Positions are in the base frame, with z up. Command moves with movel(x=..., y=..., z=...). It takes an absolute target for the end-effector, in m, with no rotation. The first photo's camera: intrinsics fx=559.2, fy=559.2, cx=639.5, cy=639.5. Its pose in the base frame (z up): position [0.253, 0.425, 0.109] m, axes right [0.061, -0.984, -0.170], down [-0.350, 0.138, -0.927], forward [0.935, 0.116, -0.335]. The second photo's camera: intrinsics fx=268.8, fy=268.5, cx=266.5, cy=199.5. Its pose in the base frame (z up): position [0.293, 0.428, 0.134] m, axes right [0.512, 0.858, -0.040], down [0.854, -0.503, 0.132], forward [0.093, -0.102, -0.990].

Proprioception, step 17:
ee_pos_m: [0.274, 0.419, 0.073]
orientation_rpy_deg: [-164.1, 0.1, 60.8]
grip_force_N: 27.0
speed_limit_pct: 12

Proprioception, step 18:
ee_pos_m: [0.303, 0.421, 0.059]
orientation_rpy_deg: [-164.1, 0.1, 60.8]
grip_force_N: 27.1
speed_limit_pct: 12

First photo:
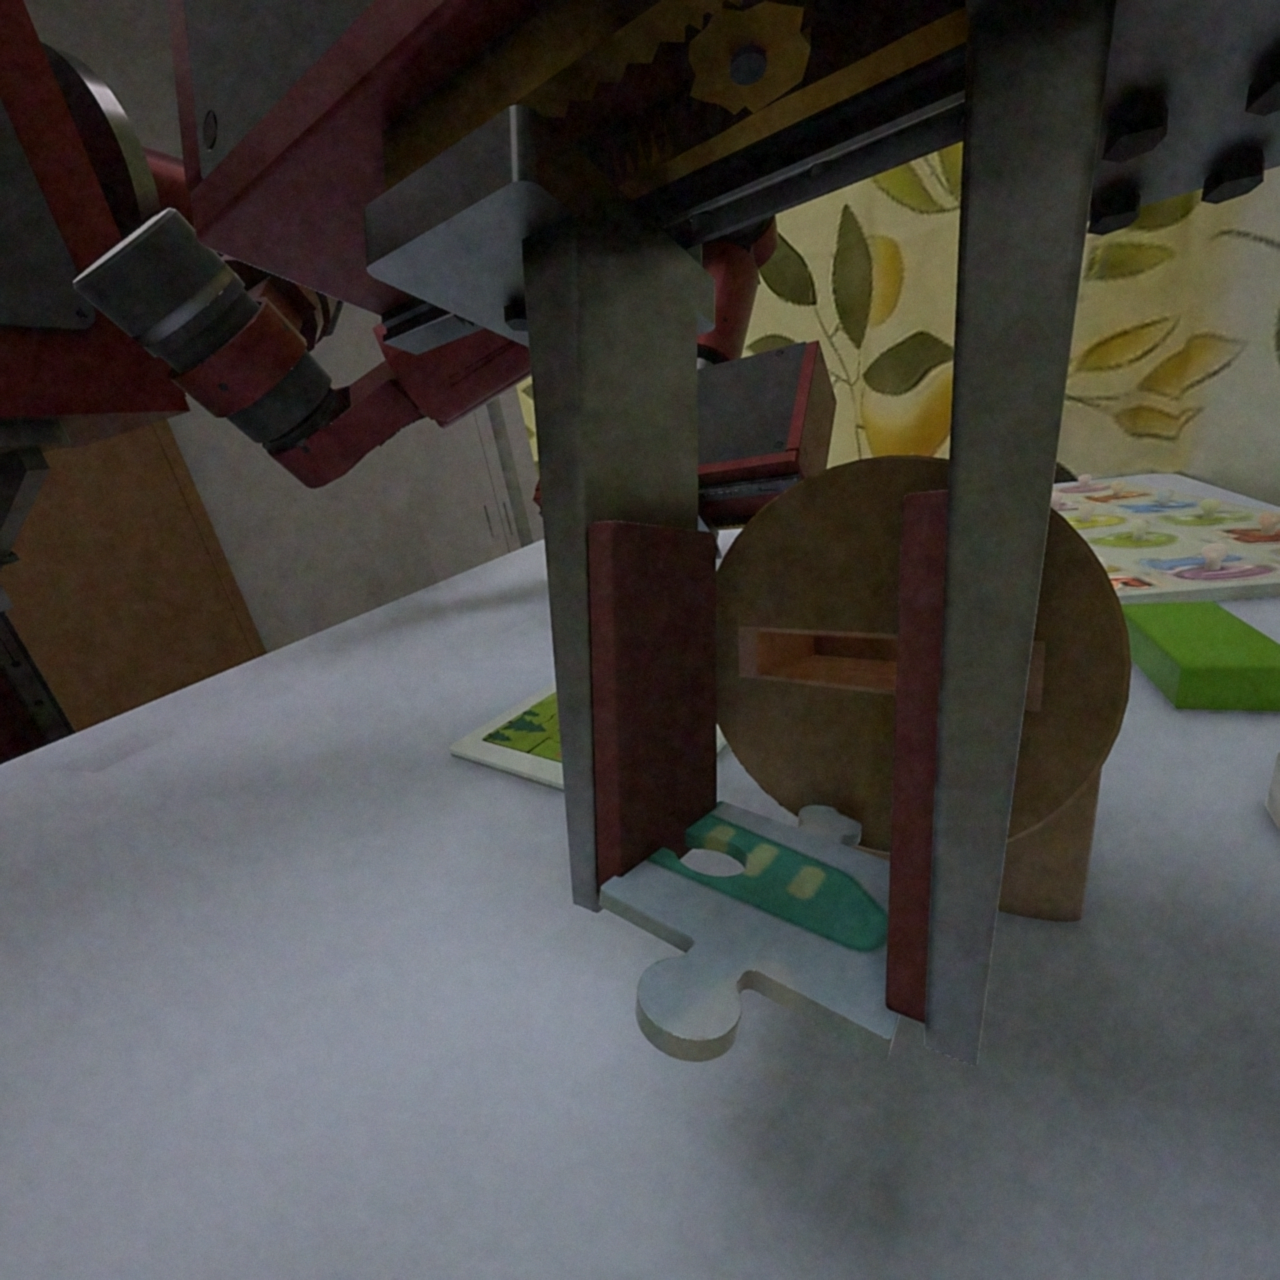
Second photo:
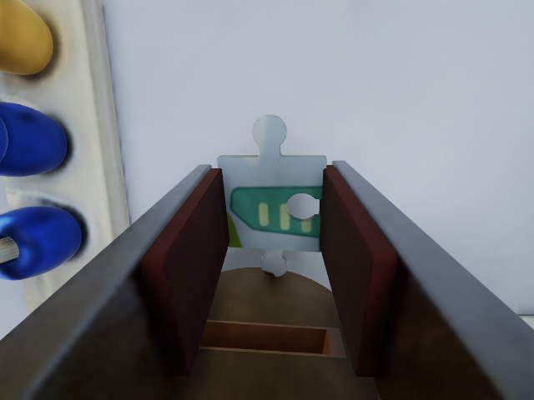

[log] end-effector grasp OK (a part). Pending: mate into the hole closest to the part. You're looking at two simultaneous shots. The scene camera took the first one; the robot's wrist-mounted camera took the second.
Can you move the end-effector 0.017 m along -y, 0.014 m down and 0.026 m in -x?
movel(x=0.277, y=0.404, z=0.045)
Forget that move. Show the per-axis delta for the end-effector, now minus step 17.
[0.029, 0.002, -0.014]
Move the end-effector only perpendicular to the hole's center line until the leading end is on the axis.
movel(x=0.306, y=0.415, z=0.081)
